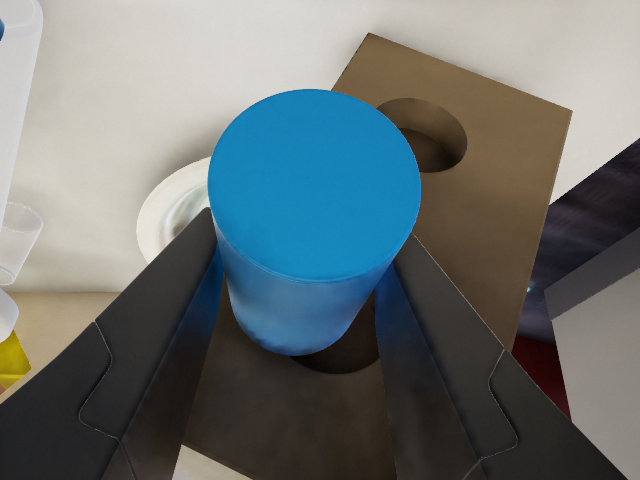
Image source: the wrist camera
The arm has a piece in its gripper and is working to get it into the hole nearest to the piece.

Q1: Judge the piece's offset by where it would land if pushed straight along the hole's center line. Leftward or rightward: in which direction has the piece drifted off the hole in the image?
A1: Leftward
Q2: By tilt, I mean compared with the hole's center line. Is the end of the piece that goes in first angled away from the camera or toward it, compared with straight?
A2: away
